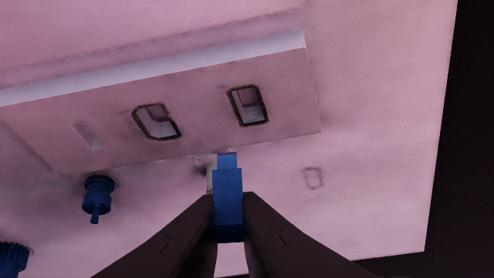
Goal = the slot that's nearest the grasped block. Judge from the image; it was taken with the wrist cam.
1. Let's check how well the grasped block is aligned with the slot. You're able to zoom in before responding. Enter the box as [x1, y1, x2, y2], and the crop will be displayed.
[70, 18, 330, 278]
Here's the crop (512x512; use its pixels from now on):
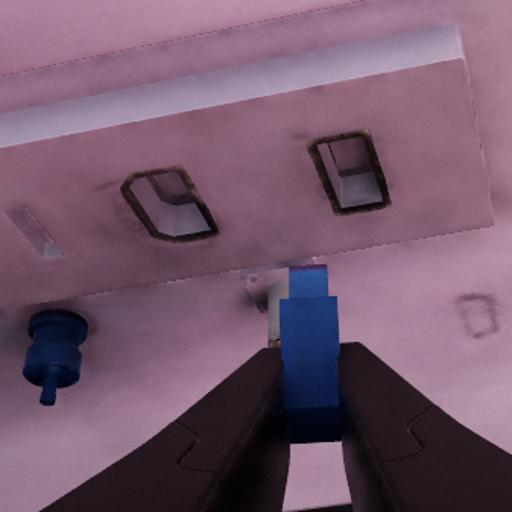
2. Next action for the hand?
Tilt the grasped block's rear end 10° further from the camera, pivoting on its leading end. Roll it 11° anticlockwise, as seen from its rear end. Move the grasped block 8 mm to the right and 1 mm nearer to the camera. Then push it straight in.
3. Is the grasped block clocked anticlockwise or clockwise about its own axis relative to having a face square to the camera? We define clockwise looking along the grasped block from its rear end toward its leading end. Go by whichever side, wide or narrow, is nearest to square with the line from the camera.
Anticlockwise
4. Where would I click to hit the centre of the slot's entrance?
(351, 175)
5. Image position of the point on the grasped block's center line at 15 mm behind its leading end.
(312, 368)
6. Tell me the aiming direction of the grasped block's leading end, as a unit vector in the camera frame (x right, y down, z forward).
[-0.04, -0.70, 0.72]
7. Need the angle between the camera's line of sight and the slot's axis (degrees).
50
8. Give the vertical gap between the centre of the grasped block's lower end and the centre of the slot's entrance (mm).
27
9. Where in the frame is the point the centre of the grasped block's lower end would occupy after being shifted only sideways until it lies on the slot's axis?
(358, 294)
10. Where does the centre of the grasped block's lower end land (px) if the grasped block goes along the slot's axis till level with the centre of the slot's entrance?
(307, 182)
